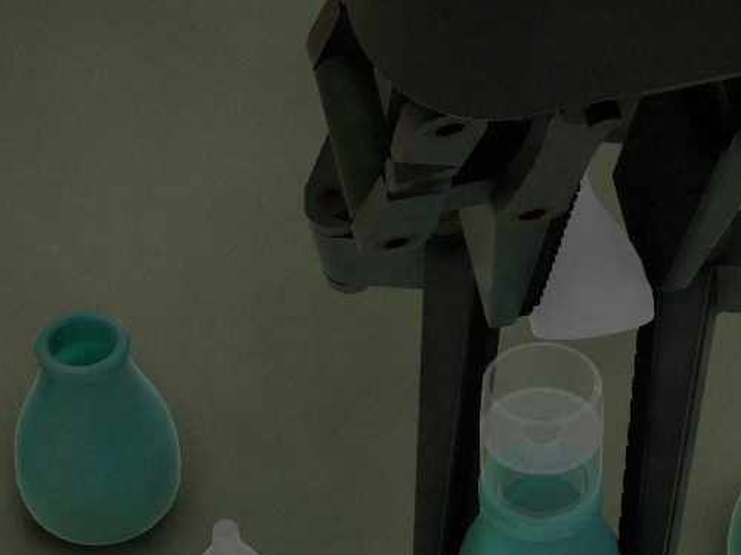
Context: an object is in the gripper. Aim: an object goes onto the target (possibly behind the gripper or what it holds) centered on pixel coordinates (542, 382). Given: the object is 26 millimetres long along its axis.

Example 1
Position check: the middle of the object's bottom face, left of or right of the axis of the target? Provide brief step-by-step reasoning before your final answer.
Bottom at (593, 325), target at (542, 382)
Gap along the axis ≈ 9.5 mm
Pushed straight on, it lands at (593, 367)
Its miss has a component of 51.1 px right
Scale that way ≈ 6.25 px/mm
Offset = 51.1 / 6.25 = 8.2 mm
=> right

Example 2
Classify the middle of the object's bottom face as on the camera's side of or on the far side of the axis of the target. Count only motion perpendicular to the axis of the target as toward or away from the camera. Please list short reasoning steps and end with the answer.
Bottom at (593, 325), target at (542, 382)
Gap along the axis ≈ 9.5 mm
Pushed straight on, it lands at (593, 367)
Its miss has a component of 14.9 px away from the camera
Scale that way ≈ 4.4 px/mm
Offset = 14.9 / 4.4 = 3.4 mm
=> far side

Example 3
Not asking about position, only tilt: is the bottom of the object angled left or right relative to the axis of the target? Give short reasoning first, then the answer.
Bottom at (593, 325)
10 mm back along its center line: (585, 263)
If it were straight, that would be at (594, 279)
The difference has a component of 9.0 px left
At about 6.36 px/mm, that's 9.0 / 6.36 = 1.4 mm
Its rear end leans asin(1.4 / 10) = 8° that way, so its bottom points right
=> right

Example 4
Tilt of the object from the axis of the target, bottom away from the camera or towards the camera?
towards
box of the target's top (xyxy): [482, 340, 601, 425]
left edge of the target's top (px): (481, 382)
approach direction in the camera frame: [0.01, 0.71, 0.71]
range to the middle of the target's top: 56.1 cm
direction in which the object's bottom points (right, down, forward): [0.14, 0.97, 0.21]
